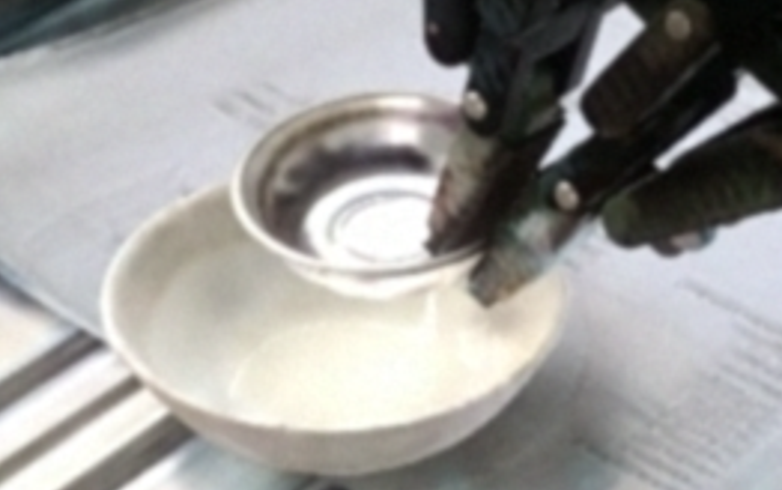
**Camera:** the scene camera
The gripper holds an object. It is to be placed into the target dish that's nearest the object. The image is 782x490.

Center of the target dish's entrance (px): (337, 287)
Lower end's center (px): (391, 232)
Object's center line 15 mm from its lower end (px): (386, 176)
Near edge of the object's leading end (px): (395, 303)
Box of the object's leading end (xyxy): [281, 167, 501, 303]
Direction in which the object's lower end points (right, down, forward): [0.00, 0.76, 0.65]
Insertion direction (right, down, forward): [-0.05, 0.80, 0.59]
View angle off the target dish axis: 54°
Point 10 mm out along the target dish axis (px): (335, 249)
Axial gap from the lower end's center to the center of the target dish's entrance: 14 mm
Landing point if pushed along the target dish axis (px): (392, 287)
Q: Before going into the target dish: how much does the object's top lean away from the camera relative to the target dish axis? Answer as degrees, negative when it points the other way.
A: -4
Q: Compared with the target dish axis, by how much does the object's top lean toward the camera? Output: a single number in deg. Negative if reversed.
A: 4
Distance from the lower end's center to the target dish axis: 12 mm
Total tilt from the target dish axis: 5°
